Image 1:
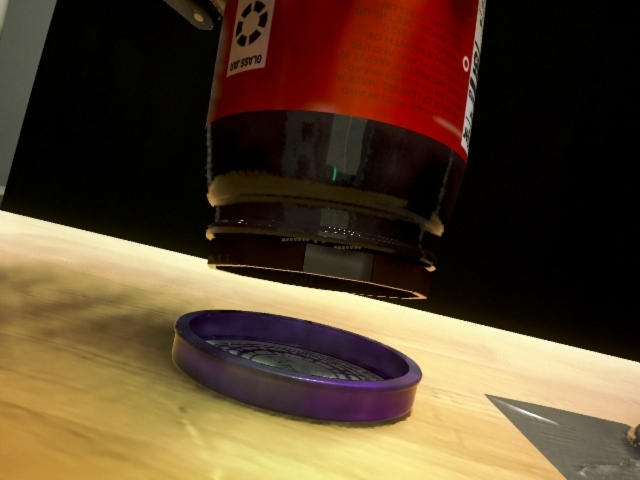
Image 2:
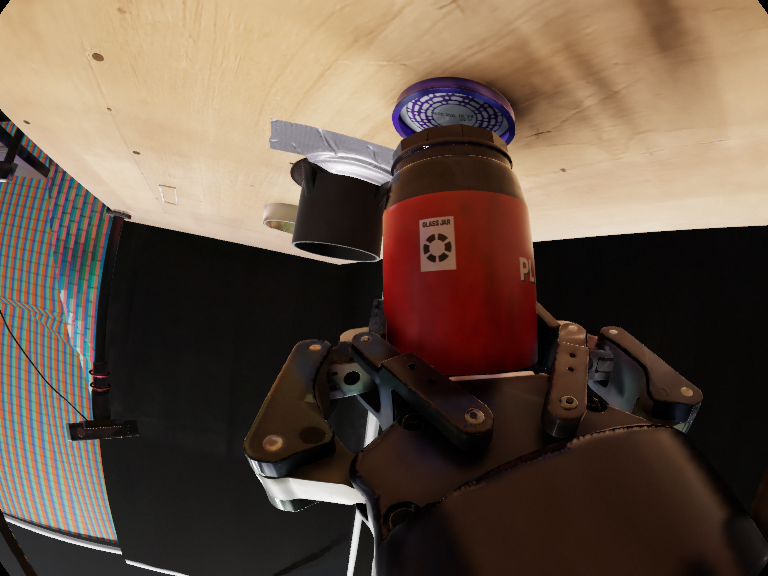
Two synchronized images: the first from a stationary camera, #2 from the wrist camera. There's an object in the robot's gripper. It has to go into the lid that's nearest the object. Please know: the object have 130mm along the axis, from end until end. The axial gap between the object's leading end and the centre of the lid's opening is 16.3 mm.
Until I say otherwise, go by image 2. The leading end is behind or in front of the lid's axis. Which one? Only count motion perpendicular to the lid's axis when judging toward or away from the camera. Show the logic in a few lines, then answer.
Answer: Image 2: leading end at [450, 153], lid at [453, 127]
Image 1: leading end at [316, 284], lid at [300, 343]
Let g be the gap along the axis, d the offset away from image 2's camera, and s the offset to the right in image 2
s ≈ -0.4 mm
In image 2 it looks 14.0 mm out along the axis: 0.83 g + 0.55 d = 14.0
In image 1 it looks 0.8 mm across the axis (right is positive): 0.86 d - 0.5 s = 0.8
Solving: g = 16.4 mm, d = 0.7 mm
=> Behind
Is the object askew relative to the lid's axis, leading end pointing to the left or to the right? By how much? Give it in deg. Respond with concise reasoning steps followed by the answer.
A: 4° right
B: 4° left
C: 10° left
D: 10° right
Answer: Leading end at [450, 153]
50 mm back along its center line: [457, 246]
If it were straight, that would be at [440, 245]
The difference has a component of 17.5 px to the right
At about 2.08 px/mm, that's 17.5 / 2.08 = 8.4 mm
Its tail end leans asin(8.4 / 50) = 10° that way, so its leading end points to the left
=> C
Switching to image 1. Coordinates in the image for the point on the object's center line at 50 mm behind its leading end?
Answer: [341, 107]
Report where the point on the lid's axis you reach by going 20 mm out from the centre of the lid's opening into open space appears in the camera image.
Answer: [316, 270]
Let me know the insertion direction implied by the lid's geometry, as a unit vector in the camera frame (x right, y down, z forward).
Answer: [-0.22, 0.98, 0.03]
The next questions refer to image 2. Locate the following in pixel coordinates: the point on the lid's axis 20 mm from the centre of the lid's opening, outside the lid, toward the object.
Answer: [450, 159]
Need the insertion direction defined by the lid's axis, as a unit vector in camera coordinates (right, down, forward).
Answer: [0.15, -0.99, 0.07]
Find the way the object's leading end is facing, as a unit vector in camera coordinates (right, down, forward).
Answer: [-0.02, -1.00, 0.09]
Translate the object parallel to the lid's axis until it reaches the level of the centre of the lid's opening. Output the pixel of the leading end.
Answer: [452, 128]
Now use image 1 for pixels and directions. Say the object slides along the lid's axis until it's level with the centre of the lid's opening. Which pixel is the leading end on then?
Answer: [303, 343]
